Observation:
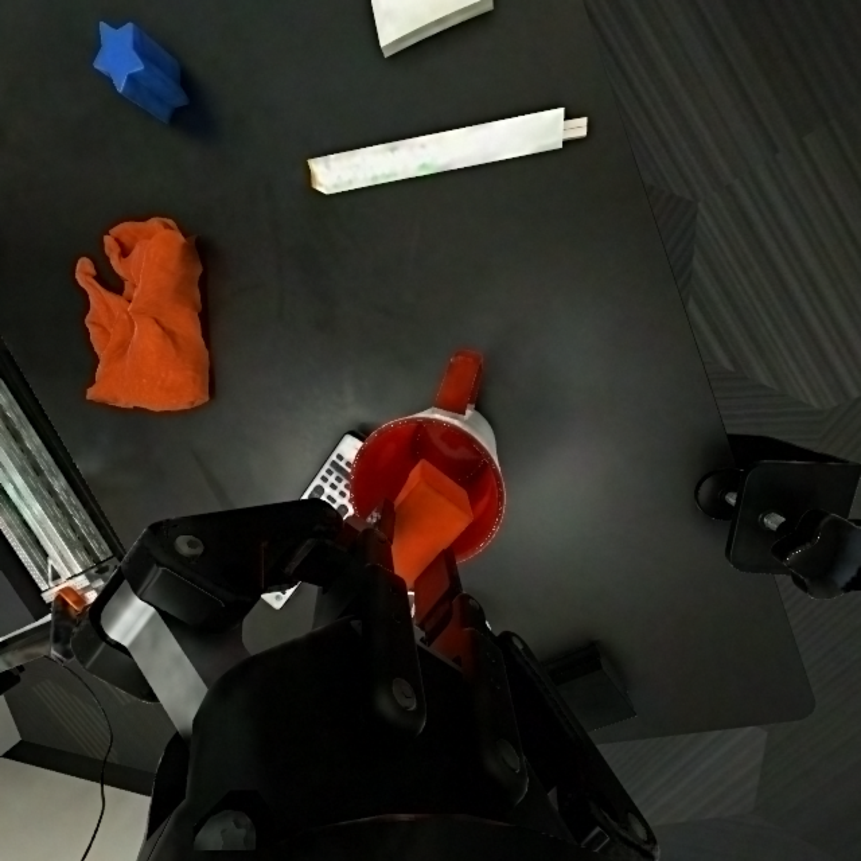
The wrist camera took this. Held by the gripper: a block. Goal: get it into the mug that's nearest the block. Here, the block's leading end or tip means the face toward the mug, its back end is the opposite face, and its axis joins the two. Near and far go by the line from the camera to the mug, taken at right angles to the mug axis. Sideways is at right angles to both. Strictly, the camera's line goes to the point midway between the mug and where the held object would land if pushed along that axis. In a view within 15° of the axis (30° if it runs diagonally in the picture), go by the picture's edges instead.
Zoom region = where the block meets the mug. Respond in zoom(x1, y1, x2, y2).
zoom(320, 330, 640, 650)
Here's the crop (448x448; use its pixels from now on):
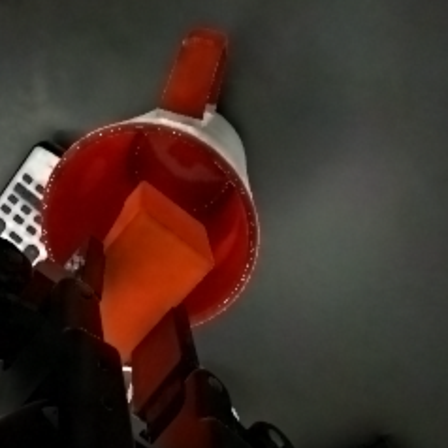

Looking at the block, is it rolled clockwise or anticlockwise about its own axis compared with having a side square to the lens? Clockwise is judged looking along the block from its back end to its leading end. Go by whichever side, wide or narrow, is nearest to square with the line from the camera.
clockwise

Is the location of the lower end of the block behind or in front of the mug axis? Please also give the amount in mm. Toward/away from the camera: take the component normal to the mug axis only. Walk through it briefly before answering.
Leading end at [123, 262], mug at [143, 232]
Gap along the axis ≈ 18.6 mm
Pushed straight in, it lands at [135, 241]
Its miss has a component of 12.3 px away from the viewer
Scale that way ≈ 2.23 px/mm
Offset = 12.3 / 2.23 = 5.5 mm
Final answer: behind, 5.5 mm

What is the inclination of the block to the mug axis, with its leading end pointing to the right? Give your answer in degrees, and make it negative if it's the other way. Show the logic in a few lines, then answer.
Leading end at [123, 262]
30 mm back along its center line: [117, 307]
If it were straight, that would be at [98, 304]
The difference has a component of 18.3 px to the right
At about 3.18 px/mm, that's 18.3 / 3.18 = 5.8 mm
Its back end leans asin(5.8 / 30) = 11° that way, so its leading end points to the left
Final answer: -11
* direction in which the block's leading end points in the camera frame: [-0.01, -0.24, 0.97]
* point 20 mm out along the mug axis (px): [131, 254]
